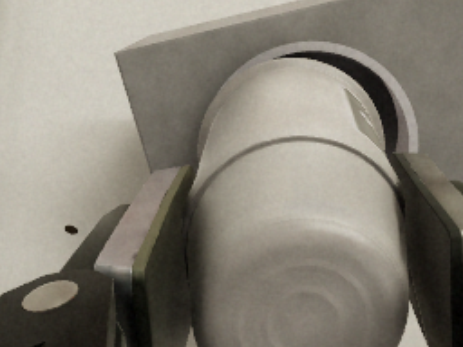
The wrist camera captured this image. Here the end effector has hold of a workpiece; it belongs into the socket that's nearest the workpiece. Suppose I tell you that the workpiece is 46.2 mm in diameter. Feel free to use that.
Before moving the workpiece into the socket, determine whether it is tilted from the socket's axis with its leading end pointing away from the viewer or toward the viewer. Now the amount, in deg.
0 degrees
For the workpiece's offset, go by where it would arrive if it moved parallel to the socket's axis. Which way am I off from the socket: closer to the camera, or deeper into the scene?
Closer to the camera.
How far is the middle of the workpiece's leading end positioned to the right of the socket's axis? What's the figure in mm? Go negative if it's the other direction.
-4.8
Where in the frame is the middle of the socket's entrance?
(312, 149)
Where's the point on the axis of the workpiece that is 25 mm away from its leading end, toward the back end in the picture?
(295, 184)
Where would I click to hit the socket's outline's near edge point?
(299, 51)
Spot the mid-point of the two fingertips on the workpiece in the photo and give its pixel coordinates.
(296, 203)
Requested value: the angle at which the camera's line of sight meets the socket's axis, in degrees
18
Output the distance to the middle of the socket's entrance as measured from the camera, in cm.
14.4 cm
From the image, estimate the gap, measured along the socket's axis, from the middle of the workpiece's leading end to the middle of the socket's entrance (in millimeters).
0.9
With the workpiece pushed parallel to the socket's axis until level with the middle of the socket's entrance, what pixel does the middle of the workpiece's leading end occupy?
(292, 145)
